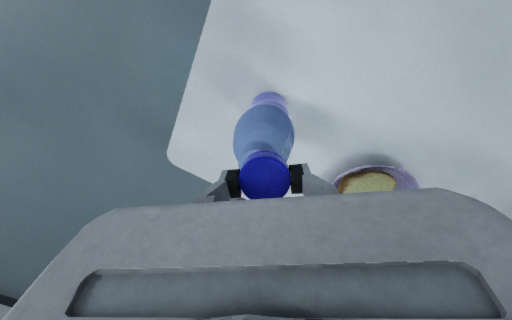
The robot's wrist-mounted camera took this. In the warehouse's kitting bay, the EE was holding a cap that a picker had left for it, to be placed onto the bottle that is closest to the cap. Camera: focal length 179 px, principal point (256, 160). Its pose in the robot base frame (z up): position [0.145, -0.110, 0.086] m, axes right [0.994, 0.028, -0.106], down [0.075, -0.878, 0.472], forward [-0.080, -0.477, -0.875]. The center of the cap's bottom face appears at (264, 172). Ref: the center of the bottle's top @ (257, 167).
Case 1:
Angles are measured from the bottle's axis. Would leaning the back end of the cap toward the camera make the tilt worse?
Yes

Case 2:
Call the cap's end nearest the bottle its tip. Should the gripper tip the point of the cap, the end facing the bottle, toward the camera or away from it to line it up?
Toward the camera

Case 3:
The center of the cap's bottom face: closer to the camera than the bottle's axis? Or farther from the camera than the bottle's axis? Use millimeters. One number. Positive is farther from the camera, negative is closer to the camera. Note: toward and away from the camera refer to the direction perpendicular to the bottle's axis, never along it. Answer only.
1.3

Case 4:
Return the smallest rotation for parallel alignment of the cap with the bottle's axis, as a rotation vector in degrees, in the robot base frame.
[11, -1, 0]

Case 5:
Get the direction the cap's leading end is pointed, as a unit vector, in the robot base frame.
[-0.02, -0.18, -0.98]

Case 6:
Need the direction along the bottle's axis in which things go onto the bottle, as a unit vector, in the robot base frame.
[0.00, 0.00, -1.00]

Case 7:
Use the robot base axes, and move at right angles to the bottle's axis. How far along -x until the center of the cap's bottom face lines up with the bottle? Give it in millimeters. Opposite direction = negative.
6.8

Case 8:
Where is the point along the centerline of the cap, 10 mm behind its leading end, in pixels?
(264, 177)

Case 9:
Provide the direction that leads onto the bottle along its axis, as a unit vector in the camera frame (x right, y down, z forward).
[0.11, -0.47, 0.88]

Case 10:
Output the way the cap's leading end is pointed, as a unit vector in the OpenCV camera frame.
[0.08, -0.30, 0.95]

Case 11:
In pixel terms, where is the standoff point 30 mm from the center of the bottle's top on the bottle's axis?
(253, 188)

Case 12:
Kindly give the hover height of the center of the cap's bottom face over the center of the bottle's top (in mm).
4.3

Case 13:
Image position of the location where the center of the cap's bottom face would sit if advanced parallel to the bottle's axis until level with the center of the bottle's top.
(265, 170)
